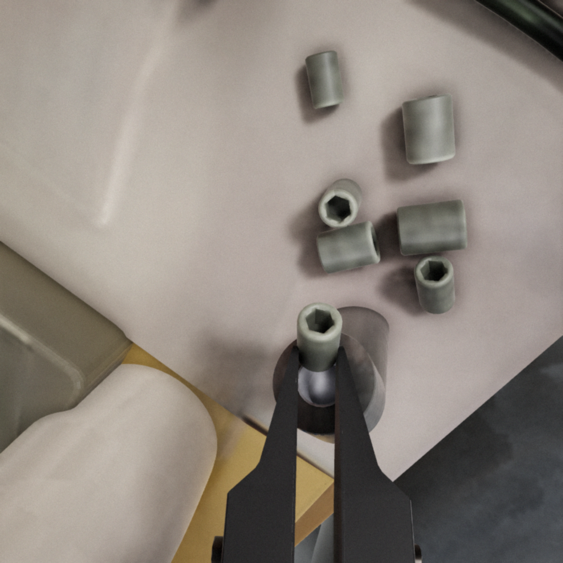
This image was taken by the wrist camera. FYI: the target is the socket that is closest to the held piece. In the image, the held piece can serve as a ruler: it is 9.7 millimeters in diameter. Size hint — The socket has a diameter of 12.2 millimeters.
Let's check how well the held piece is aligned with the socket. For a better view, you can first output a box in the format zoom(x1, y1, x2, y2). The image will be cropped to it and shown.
zoom(220, 280, 380, 440)
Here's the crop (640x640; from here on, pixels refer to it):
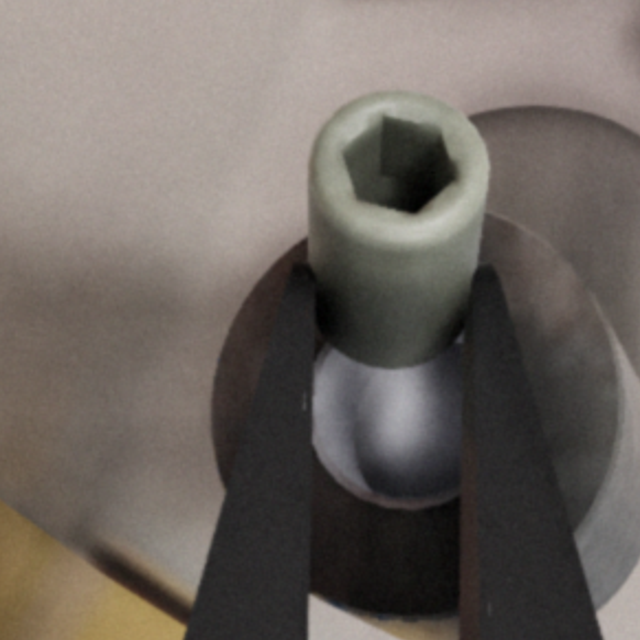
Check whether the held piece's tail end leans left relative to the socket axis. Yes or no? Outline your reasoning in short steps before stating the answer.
Leading end at (389, 299)
10 mm back along its center line: (394, 219)
If it were straight, that would be at (348, 253)
The difference has a component of 44.8 px right
At about 17.39 px/mm, that's 44.8 / 17.39 = 2.6 mm
Its tail end leans asin(2.6 / 10) = 15° that way, so its leading end points left
Answer: no
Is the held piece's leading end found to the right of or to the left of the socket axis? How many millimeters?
0.4 mm right
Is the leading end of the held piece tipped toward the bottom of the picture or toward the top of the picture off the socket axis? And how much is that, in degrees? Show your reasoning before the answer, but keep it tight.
Leading end at (389, 299)
10 mm back along its center line: (394, 219)
If it were straight, that would be at (348, 253)
The difference has a component of 33.3 px toward the top of the picture
At about 17.11 px/mm, that's 33.3 / 17.11 = 1.9 mm
Its tail end leans asin(1.9 / 10) = 11° that way, so its leading end points toward the bottom of the picture
Answer: 11° down
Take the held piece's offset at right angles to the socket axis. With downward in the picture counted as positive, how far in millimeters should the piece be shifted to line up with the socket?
+4.7 mm
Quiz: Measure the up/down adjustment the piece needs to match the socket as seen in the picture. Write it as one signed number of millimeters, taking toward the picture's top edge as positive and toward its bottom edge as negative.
-4.7 mm
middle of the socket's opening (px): (409, 400)
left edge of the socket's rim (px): (314, 406)
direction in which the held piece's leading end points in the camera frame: [0.03, 0.57, 0.82]
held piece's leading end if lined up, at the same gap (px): (384, 376)
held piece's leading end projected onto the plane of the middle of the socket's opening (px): (413, 326)
